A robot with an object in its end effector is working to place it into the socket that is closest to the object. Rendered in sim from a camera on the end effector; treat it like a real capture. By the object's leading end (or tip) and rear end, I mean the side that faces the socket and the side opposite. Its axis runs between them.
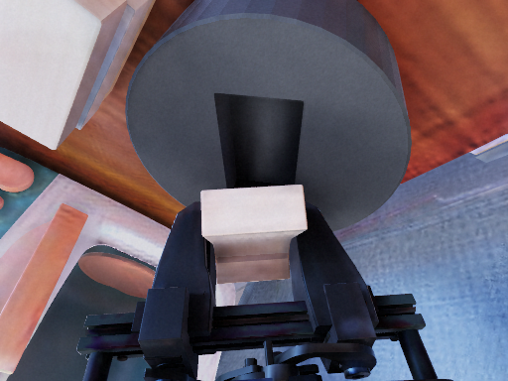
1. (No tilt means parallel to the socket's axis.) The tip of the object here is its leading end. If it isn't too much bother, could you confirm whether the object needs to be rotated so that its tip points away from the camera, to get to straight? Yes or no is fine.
Yes

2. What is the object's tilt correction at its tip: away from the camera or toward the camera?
The tip needs 25° away from the camera.

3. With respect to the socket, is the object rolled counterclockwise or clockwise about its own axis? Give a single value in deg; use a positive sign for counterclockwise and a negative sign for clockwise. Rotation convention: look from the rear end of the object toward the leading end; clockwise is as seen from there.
-5

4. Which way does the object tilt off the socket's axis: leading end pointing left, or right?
Left

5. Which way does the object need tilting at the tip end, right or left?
Right

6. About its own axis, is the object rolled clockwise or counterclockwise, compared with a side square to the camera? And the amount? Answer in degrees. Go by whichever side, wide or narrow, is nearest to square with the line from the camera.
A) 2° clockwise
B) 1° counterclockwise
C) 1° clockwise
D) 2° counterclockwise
A

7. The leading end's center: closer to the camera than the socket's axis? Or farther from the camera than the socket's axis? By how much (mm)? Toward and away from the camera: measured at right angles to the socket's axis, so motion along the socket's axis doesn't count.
Farther, 5.2 mm
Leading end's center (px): (249, 206)
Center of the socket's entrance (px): (258, 162)
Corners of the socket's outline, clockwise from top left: (213, 92), (304, 100), (291, 212), (228, 203)
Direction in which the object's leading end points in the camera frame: [-0.07, -0.97, 0.24]
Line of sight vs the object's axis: 79°
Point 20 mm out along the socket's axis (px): (248, 200)
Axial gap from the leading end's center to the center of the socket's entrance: 18.8 mm
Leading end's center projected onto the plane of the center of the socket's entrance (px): (259, 171)
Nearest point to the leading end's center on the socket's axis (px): (249, 197)
